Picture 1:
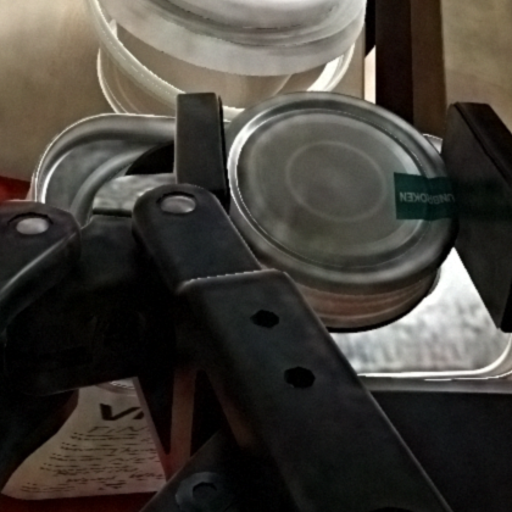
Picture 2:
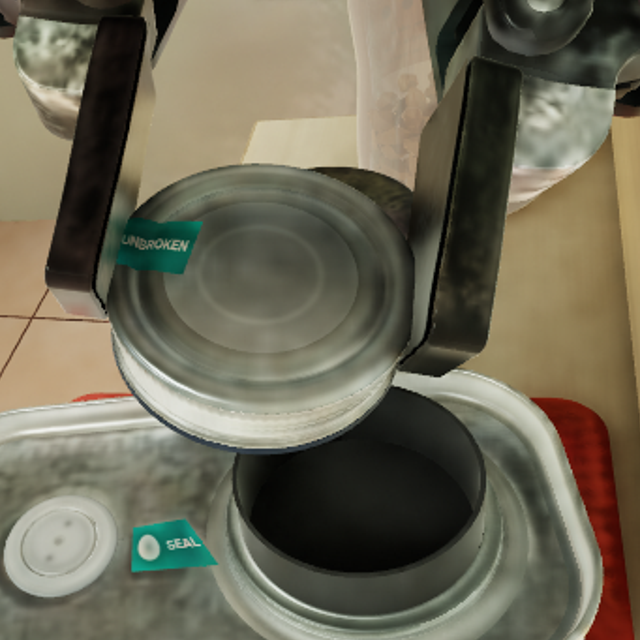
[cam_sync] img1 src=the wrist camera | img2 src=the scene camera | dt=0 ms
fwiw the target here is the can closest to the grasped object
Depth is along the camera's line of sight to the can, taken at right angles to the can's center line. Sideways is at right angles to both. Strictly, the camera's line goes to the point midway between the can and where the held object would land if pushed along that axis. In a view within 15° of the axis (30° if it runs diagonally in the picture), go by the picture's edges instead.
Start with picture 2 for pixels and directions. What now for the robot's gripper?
Tilt the grasped object's top 10 degrees left and 13 degrees away from the camera, pivoting on its leading end. Shift the grasped object 11.8 mm right and 11.0 mm toward the camera. Then slide it straight on.
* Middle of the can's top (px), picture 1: (206, 222)
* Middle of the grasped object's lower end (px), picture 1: (321, 224)
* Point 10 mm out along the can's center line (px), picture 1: (224, 200)
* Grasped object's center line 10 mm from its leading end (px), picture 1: (332, 190)
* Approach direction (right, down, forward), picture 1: [-0.32, 0.57, 0.76]
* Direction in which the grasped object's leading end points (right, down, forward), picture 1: [-0.10, 0.73, 0.67]
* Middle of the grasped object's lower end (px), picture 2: (253, 326)
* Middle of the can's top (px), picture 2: (353, 470)
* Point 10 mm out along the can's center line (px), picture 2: (349, 429)
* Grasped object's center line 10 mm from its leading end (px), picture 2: (257, 285)
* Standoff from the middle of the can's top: 23.3 mm
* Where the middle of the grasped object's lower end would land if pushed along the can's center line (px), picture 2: (272, 426)
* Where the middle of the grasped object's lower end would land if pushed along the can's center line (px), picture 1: (270, 273)
